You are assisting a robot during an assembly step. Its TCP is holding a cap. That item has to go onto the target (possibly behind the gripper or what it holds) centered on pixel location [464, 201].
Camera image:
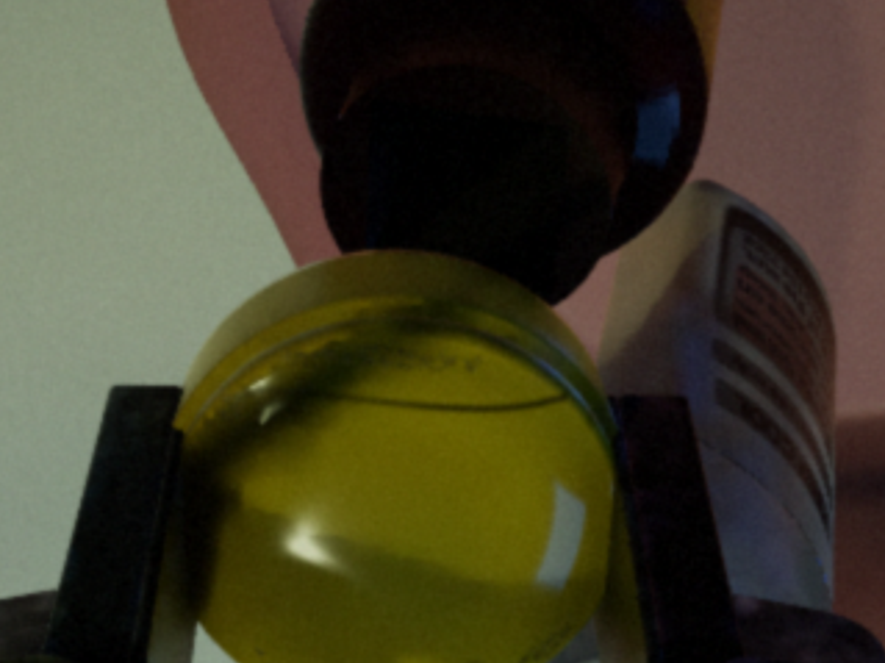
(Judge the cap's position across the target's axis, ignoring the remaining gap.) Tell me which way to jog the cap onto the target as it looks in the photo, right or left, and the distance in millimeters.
Left, 1.3 millimeters
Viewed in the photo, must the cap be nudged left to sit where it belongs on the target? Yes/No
Yes
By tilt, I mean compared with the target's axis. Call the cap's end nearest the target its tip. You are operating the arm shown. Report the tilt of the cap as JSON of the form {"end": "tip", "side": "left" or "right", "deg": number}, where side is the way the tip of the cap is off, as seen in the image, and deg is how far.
{"end": "tip", "side": "left", "deg": 10}
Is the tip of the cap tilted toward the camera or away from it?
away
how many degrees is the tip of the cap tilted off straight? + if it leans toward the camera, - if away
-10°
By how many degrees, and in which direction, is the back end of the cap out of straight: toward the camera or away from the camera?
10°, toward the camera
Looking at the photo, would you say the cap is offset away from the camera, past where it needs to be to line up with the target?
Yes
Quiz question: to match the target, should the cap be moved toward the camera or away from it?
Toward it
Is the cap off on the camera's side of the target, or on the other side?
the other side
